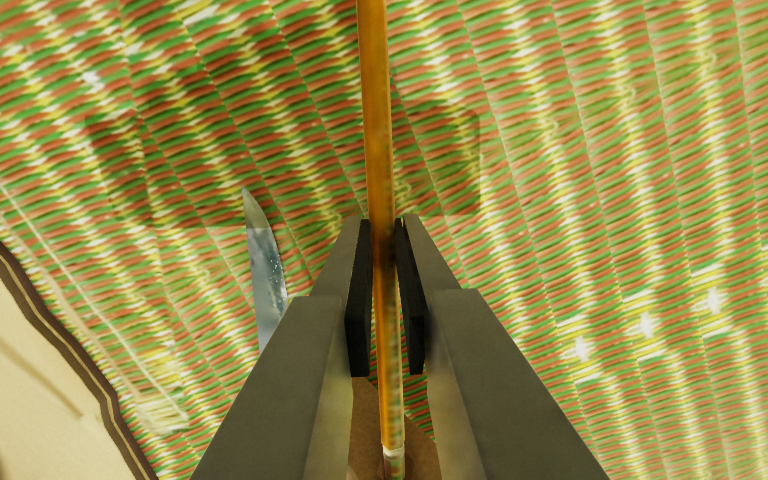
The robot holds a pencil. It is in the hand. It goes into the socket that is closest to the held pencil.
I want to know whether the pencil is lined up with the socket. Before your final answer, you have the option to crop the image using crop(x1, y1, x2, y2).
crop(350, 380, 450, 480)
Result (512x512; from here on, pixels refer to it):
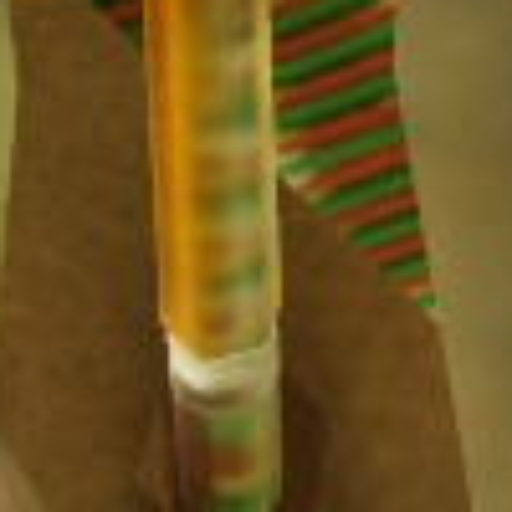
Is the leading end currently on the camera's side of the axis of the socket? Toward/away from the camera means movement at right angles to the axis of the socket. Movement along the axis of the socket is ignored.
yes
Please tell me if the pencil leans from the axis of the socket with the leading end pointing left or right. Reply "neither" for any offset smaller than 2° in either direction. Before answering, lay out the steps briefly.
Leading end at [230, 492]
30 mm back along its center line: [210, 88]
If it were straight, that would be at [213, 107]
The difference has a component of 1.9 px left
At about 15.99 px/mm, that's 1.9 / 15.99 = 0.1 mm
Its tail end leans asin(0.1 / 30) = 0° that way
=> neither
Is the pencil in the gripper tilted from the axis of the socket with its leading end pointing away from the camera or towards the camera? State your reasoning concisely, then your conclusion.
If it were straight, the pencil would be seen about 37° from end-on
It's seen about 40° from end-on
Its tail end leans 40 - 37 = 3° away from the camera, so its leading end points towards the camera
=> towards
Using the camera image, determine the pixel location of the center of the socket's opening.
[234, 447]
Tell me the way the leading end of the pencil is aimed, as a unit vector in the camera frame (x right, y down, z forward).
[0.05, 0.99, 0.16]
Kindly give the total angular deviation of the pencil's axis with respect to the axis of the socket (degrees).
3
